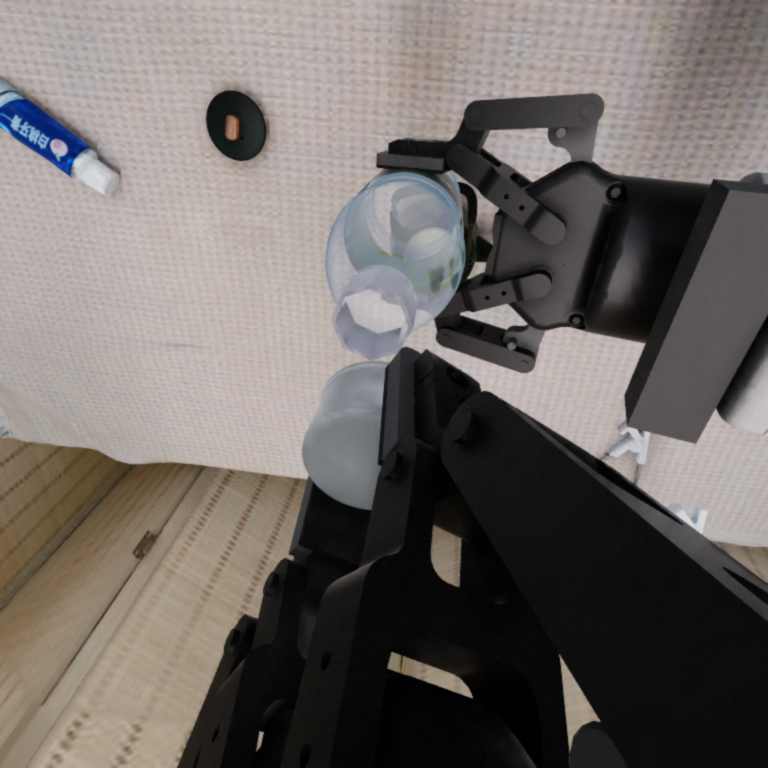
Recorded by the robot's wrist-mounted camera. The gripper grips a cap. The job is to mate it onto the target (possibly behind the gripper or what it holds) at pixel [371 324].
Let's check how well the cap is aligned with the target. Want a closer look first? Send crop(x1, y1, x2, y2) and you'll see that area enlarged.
crop(250, 240, 580, 570)
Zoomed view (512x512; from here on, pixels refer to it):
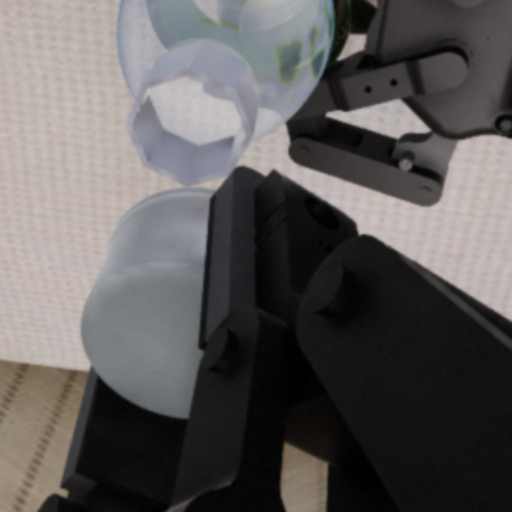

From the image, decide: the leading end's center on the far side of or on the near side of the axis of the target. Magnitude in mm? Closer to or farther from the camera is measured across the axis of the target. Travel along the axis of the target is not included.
Far side, 10.3 mm

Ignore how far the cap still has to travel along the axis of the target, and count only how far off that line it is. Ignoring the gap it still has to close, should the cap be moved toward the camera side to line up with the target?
Yes

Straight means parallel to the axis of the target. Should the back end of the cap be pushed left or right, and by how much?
Right, 2°

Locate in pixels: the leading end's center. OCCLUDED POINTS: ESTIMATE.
(201, 268)

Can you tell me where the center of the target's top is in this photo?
(188, 130)

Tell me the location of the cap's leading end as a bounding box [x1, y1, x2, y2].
[109, 186, 295, 340]

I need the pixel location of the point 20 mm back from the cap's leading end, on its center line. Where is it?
(179, 343)

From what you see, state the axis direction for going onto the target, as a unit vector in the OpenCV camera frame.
[0.12, -0.54, 0.84]

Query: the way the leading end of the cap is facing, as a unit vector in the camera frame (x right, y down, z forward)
[0.16, -0.53, 0.83]

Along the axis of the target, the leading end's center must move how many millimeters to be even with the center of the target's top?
31.5 mm

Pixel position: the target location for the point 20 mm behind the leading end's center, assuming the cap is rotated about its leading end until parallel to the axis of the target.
(184, 344)

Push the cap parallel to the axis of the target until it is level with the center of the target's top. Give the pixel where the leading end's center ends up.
(220, 183)
